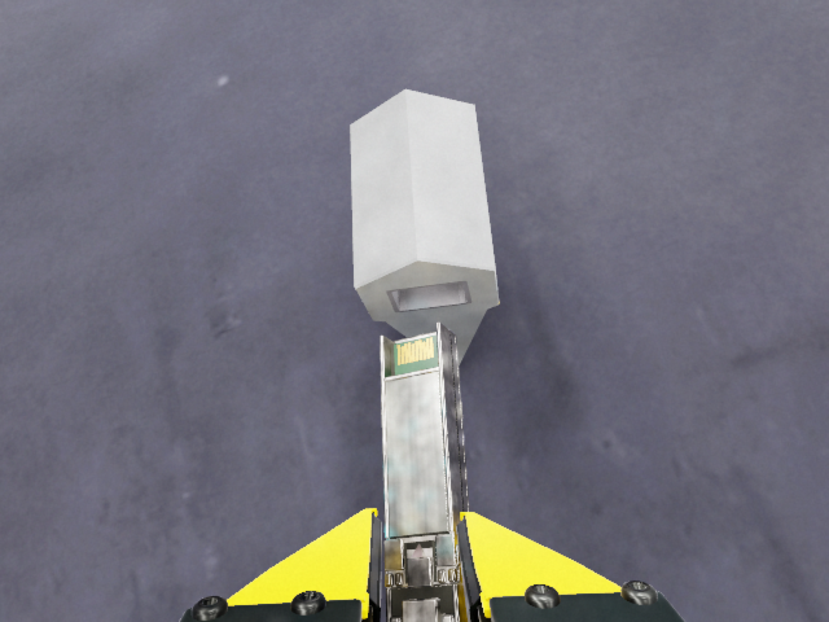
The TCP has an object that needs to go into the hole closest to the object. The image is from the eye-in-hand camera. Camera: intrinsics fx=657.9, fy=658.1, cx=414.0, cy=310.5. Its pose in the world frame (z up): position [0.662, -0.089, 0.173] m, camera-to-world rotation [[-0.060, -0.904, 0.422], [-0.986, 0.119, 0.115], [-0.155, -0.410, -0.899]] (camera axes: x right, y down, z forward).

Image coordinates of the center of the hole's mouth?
[429, 297]
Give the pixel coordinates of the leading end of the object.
[417, 332]
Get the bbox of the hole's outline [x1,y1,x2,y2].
[390, 282, 467, 311]
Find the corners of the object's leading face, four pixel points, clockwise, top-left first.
[378, 332], [440, 317], [456, 332], [397, 345]
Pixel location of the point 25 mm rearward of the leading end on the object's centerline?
[424, 455]
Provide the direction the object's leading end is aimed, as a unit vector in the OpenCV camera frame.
[-0.04, -0.91, 0.42]
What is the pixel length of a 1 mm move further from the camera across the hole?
2.1
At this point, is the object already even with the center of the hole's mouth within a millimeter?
no
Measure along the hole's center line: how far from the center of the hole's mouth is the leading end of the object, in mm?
8.1 mm
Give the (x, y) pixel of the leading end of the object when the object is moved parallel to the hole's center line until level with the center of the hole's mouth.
[415, 296]
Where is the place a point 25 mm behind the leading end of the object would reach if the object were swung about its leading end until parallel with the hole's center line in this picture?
[426, 454]
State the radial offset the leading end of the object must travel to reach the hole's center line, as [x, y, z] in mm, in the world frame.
[0.0, -2.9, -1.1]
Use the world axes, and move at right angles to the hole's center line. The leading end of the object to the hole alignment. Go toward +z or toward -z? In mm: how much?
1.1 mm -z
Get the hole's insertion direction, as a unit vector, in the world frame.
[1.00, 0.00, 0.00]
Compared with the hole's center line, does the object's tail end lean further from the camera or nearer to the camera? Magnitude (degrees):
0 degrees
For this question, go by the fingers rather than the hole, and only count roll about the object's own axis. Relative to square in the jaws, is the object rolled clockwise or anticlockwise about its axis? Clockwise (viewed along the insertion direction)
anticlockwise
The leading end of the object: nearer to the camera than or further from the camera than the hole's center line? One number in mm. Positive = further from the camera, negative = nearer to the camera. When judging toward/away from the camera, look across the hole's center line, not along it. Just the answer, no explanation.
-0.8
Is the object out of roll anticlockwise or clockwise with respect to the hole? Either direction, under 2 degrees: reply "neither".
anticlockwise
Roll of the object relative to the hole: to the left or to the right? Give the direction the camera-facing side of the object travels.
left
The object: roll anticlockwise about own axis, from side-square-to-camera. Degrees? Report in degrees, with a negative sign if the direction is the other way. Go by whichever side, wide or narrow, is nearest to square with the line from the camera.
+25
